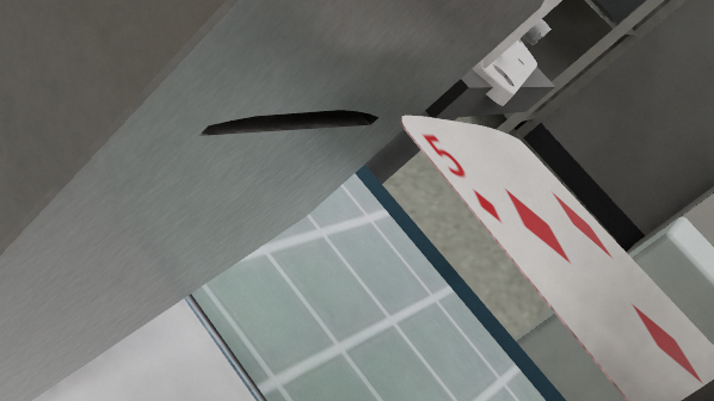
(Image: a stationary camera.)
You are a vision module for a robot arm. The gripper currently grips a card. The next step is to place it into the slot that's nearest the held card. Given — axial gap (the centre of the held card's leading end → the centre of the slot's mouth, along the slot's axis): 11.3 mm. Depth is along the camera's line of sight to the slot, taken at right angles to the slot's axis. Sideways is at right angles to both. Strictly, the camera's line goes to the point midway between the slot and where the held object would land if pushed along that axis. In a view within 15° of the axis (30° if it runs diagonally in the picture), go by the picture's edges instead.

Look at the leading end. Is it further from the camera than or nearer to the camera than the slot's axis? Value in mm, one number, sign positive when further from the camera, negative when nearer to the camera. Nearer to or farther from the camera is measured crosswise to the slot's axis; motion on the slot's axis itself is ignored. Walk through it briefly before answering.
Leading end at (468, 126), slot at (307, 120)
Gap along the axis ≈ 11.3 mm
Pushed straight in, it lands at (422, 74)
Its miss has a component of 37.3 px further from the camera
Scale that way ≈ 1.6 px/mm
Offset = 37.3 / 1.6 = 23.3 mm
So: 23.3
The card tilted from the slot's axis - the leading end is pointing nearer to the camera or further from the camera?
further
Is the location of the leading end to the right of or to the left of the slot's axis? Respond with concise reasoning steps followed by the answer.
Leading end at (468, 126), slot at (307, 120)
Gap along the axis ≈ 11.3 mm
Pushed straight in, it lands at (422, 74)
Its miss has a component of 117.2 px to the right
Scale that way ≈ 6.73 px/mm
Offset = 117.2 / 6.73 = 17.4 mm
So: right
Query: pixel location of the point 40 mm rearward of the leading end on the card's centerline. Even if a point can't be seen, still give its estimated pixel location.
(648, 330)
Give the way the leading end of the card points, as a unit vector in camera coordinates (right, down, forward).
[-0.50, -0.76, 0.42]
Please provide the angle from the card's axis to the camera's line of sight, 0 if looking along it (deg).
73 deg
